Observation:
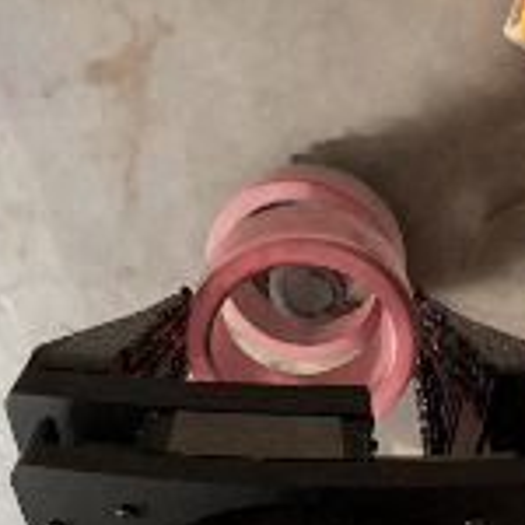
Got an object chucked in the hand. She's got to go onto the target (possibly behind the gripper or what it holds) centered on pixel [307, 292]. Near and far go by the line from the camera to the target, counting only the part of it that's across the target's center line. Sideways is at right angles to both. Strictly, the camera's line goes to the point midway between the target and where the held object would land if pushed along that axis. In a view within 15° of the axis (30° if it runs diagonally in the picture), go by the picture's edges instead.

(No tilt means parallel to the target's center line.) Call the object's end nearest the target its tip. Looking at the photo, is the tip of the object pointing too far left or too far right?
It's pointing too far left.

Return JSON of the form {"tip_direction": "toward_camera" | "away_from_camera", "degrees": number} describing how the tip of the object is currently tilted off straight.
{"tip_direction": "away_from_camera", "degrees": 6}
